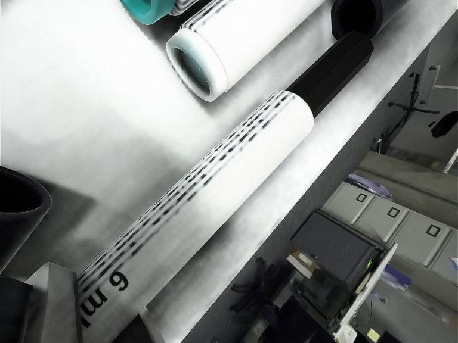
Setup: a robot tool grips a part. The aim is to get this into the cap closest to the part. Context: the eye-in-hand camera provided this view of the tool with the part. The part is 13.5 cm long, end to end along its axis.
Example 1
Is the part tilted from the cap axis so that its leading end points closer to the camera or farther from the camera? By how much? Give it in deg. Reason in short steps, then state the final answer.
If it were straight, the part would be seen about 37° from end-on
It's seen about 36° from end-on
Its back end leans 37 - 36 = 1° closer to the camera, so its leading end points farther from the camera
Answer: Farther, 1°
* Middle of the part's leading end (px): [353, 50]
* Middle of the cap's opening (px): [354, 18]
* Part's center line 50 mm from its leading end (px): [267, 135]

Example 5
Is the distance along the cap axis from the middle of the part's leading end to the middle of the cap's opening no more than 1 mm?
No
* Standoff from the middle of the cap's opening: 8.4 mm
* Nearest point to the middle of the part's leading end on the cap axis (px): [341, 30]
